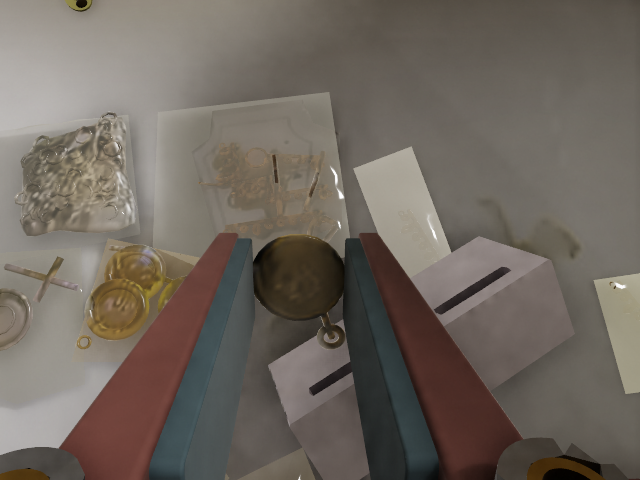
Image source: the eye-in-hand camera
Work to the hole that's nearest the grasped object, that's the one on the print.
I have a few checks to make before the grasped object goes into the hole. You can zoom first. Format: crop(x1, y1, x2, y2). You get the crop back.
crop(180, 170, 430, 420)
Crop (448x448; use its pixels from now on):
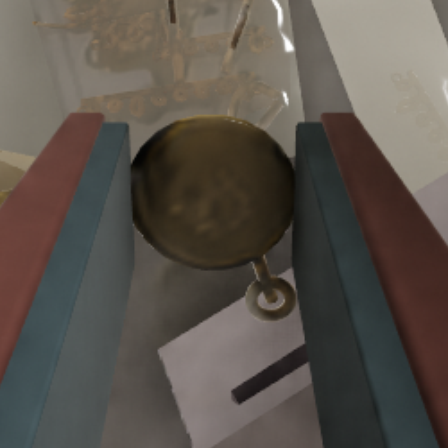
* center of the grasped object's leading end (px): [281, 318]
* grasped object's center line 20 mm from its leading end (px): [215, 200]
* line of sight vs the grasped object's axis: 54°
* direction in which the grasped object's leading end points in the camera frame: [0.42, 0.82, 0.38]
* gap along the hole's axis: 8.5 mm
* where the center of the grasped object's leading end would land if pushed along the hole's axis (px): [307, 366]
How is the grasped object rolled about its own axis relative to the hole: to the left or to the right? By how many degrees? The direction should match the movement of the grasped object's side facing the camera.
17° left
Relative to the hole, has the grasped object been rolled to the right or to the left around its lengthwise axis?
left
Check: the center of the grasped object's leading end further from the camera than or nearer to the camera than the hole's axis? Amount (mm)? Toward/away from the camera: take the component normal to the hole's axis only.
2.9 mm nearer
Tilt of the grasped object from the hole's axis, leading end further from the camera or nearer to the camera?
further
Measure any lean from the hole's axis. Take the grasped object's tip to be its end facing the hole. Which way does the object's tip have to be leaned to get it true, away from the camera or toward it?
Toward
